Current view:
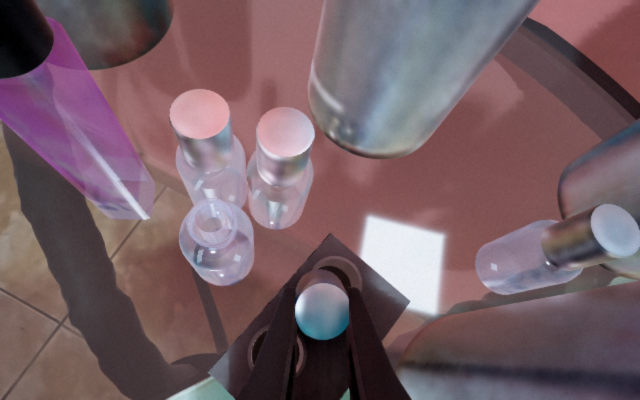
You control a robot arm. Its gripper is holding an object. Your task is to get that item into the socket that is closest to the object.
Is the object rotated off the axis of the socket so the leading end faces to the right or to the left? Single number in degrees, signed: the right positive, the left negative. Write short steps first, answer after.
Leading end at (319,293)
20 mm back along its center line: (322,309)
If it were straight, that would be at (329,284)
The difference has a component of 6.2 px to the left
At about 3.38 px/mm, that's 6.2 / 3.38 = 1.8 mm
Its rear end leans asin(1.8 / 20) = 5° that way, so its leading end points to the right
So: 5
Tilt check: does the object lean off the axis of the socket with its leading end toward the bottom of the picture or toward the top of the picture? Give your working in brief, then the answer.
Leading end at (319,293)
20 mm back along its center line: (322,309)
If it were straight, that would be at (329,284)
The difference has a component of 24.6 px toward the bottom of the picture
At about 3.51 px/mm, that's 24.6 / 3.51 = 7.0 mm
Its rear end leans asin(7.0 / 20) = 20° that way, so its leading end points toward the top of the picture
So: Up
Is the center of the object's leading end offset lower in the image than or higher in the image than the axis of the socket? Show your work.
Leading end at (319,293), socket at (335,282)
Gap along the axis ≈ 4.3 mm
Pushed straight in, it lands at (317,295)
Its miss has a component of 12.8 px toward the bottom of the picture
Scale that way ≈ 2.87 px/mm
Offset = 12.8 / 2.87 = 4.5 mm
So: Lower
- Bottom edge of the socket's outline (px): (336,307)
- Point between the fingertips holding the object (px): (321,297)
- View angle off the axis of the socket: 14°
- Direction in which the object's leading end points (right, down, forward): [-0.05, 0.00, 1.00]
